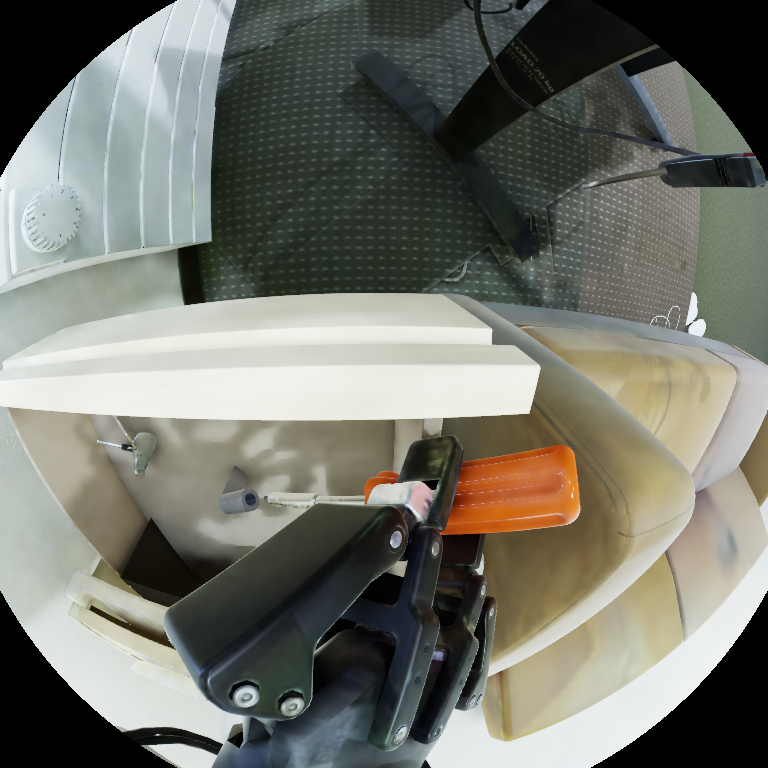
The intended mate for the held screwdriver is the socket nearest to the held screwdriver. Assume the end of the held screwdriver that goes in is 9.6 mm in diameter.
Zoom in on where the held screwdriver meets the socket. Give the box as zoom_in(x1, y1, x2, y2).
zoom_in(220, 450, 320, 550)
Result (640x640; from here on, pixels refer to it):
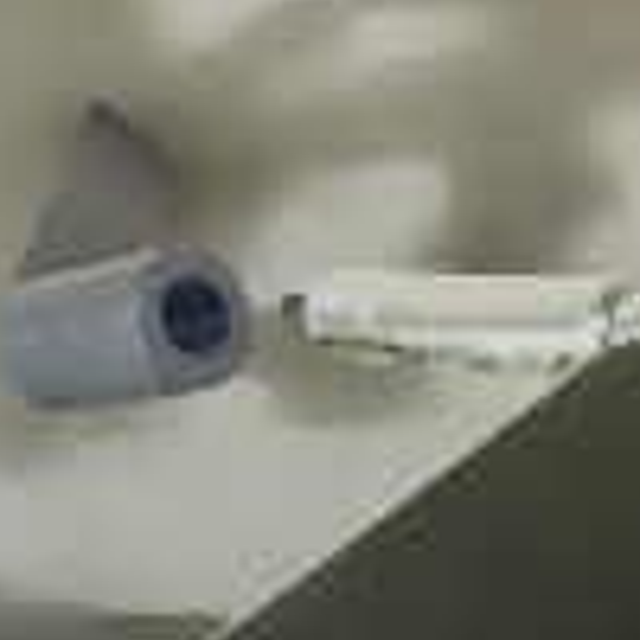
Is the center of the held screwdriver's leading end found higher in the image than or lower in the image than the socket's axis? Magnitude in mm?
Lower, 1.0 mm
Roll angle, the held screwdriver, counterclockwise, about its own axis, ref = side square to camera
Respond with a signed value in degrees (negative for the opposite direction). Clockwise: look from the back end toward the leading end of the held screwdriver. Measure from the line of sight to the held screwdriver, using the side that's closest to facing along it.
10
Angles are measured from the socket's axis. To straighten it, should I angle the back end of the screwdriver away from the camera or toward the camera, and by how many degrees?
Away from the camera, 10 degrees
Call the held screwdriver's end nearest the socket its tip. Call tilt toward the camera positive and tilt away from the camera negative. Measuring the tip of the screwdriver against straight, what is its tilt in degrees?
-10°
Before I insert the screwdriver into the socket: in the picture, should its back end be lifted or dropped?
Lifted
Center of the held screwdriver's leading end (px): [280, 310]
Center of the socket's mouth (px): [196, 317]
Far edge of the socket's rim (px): [228, 311]
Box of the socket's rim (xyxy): [161, 275, 229, 360]
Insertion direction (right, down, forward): [-0.86, 0.36, 0.37]
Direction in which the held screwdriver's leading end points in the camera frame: [-0.80, 0.24, 0.55]
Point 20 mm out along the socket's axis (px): [300, 296]
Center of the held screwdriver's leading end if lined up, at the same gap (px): [285, 299]
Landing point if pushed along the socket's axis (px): [190, 327]
